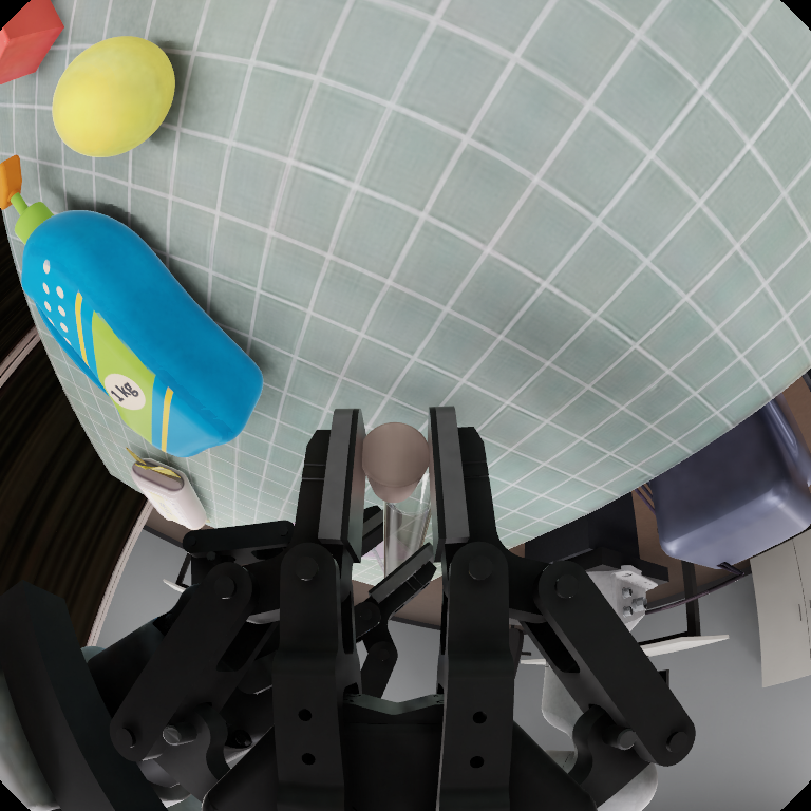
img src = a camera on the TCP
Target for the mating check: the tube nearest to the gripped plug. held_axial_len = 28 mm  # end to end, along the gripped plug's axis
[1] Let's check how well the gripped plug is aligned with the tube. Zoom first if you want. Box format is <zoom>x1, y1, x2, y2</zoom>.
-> <zoom>350, 410, 510, 570</zoom>
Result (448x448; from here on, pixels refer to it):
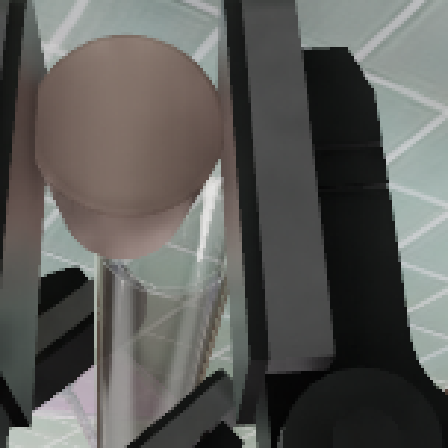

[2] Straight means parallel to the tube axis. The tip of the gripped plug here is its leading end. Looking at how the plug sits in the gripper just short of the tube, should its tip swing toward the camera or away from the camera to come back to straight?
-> Its tip should swing 11.4° toward the camera.

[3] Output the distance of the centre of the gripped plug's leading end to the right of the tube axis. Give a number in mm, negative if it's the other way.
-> -6.1

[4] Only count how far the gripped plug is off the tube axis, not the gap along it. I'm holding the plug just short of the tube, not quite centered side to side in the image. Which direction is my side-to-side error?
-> Leftward.

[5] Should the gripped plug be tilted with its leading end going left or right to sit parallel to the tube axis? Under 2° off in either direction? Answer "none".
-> none
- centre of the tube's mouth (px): (169, 224)
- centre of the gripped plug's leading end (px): (122, 200)
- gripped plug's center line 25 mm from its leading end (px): (126, 130)
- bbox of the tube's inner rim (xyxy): [103, 167, 235, 284]
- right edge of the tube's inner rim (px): (236, 229)
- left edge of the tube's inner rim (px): (103, 218)
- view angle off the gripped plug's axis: 16.7°
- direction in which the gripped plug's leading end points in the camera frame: [-0.05, 0.47, 0.88]
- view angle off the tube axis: 27.1°
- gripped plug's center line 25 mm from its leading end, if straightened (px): (127, 87)
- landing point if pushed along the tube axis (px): (121, 217)
